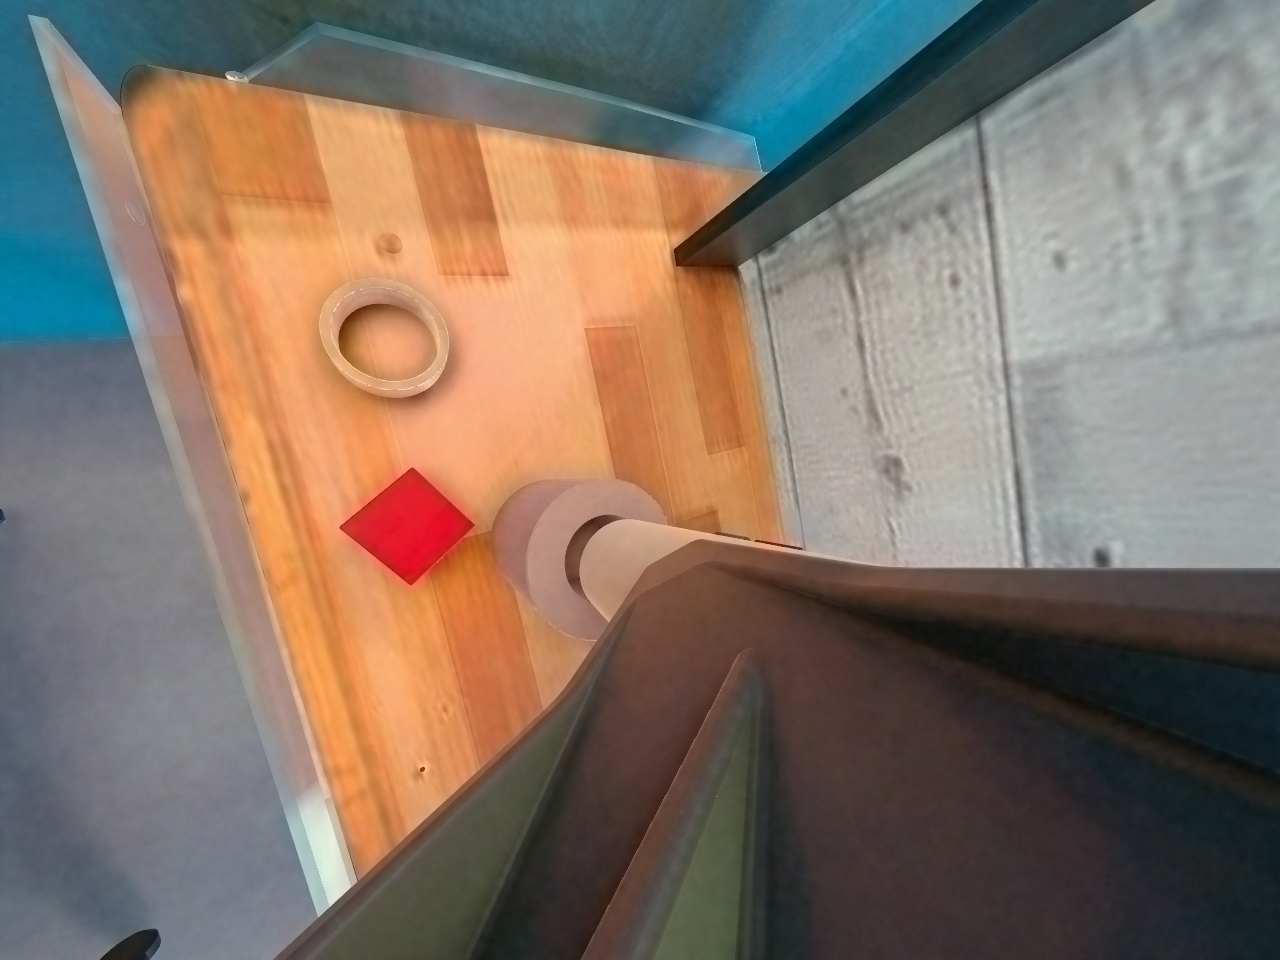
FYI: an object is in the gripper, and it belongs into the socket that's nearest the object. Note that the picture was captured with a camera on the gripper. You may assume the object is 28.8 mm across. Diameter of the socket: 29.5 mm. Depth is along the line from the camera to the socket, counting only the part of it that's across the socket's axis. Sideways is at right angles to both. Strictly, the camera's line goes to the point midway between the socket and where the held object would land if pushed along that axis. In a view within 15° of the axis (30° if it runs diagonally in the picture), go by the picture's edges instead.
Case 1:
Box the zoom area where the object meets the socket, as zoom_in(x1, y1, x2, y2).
zoom_in(530, 470, 720, 660)
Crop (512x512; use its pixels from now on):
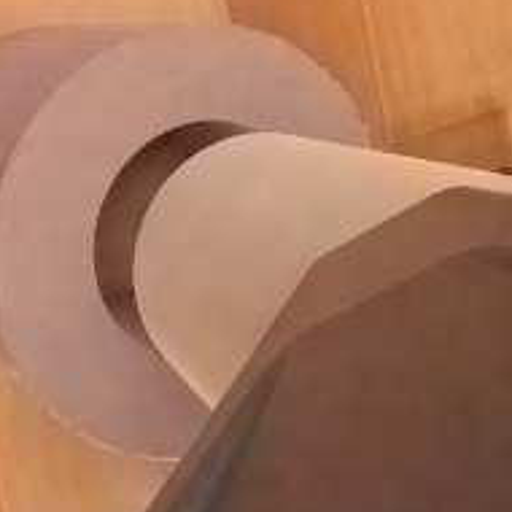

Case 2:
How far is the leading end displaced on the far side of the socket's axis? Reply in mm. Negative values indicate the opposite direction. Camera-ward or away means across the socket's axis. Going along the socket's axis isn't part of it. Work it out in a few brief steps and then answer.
Leading end at (259, 261), socket at (208, 240)
Gap along the axis ≈ 14.4 mm
Pushed straight in, it lands at (205, 240)
Its miss has a component of 2.5 px closer to the camera
Scale that way ≈ 7.29 px/mm
Offset = 2.5 / 7.29 = 0.3 mm
So: -0.3

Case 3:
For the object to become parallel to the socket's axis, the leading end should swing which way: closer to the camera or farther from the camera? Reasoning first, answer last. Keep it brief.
If it were straight, the object would be seen about 29° from end-on
It's seen about 20° from end-on
Its rear end leans 29 - 20 = 9° closer to the camera, so its leading end points farther from the camera
So: Closer

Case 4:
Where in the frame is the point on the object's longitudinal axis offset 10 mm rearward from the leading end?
(289, 277)

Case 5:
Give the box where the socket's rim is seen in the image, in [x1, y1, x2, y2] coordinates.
[93, 120, 312, 361]

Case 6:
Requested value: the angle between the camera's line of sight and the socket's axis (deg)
27
